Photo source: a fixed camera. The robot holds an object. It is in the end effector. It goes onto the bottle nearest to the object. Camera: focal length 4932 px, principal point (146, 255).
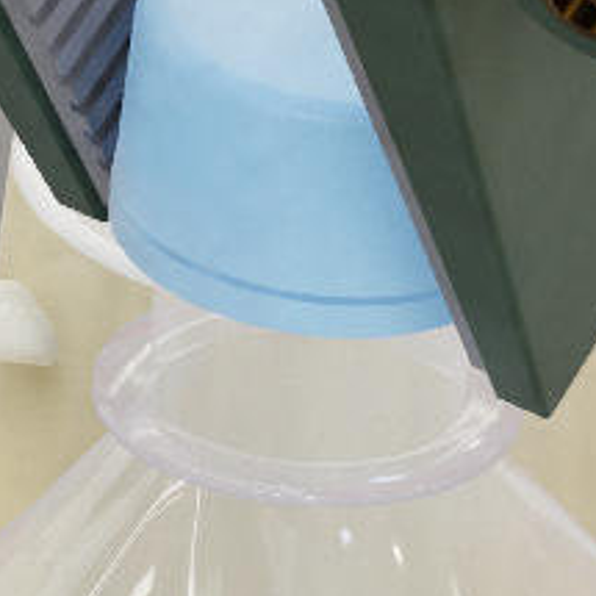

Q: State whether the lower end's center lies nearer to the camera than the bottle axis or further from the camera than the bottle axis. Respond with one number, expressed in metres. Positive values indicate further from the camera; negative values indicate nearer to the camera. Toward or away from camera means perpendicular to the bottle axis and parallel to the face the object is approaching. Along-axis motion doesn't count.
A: -0.002
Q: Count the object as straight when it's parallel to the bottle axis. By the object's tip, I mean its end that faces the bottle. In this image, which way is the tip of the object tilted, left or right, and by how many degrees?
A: Left, 4 degrees
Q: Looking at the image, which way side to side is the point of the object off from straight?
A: Left
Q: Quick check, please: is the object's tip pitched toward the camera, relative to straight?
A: No
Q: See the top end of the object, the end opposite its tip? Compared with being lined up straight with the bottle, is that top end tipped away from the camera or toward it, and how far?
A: Toward the camera, 2 degrees.
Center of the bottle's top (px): (309, 382)
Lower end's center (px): (313, 234)
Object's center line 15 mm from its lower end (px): (337, 60)
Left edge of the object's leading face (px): (107, 209)
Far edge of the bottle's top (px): (315, 282)
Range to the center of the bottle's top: 38.4 cm
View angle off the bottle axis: 61 deg
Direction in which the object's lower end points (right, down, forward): [-0.10, 0.86, 0.49]
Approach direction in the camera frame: [-0.04, 0.89, 0.46]
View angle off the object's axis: 61 deg
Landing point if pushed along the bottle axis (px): (302, 394)
